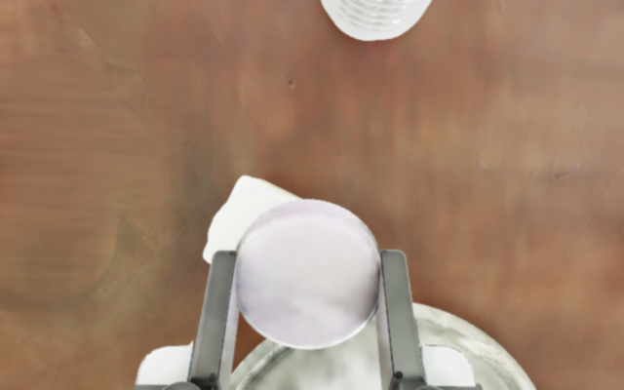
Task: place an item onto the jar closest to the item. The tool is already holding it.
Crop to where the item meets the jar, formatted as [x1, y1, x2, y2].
[180, 10, 560, 390]
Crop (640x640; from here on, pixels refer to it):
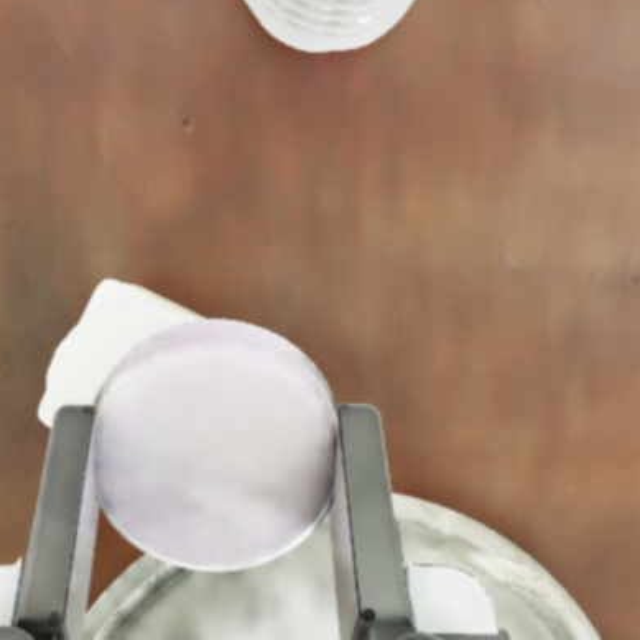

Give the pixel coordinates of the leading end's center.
(214, 436)

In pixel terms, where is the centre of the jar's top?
(130, 391)

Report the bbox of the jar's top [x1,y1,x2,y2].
[45, 307, 214, 475]

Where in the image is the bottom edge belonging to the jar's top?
(130, 475)

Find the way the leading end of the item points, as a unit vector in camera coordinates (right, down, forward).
[-0.02, -0.27, 0.96]

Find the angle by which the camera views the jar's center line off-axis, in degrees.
8 deg

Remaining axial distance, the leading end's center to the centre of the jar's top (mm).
Hard to tell from nearly end-on: roughly 34 to 54 mm. A side view would settle it.

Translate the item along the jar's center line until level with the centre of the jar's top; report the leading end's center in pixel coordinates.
(213, 408)

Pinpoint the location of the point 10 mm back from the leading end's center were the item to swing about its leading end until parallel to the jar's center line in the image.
(215, 446)

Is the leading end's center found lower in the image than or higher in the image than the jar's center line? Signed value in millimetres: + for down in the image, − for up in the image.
3.9

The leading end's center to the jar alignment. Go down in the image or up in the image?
up

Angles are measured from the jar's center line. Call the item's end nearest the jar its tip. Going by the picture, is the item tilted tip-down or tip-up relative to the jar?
tip-up

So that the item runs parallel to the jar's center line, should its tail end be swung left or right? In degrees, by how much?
0 deg
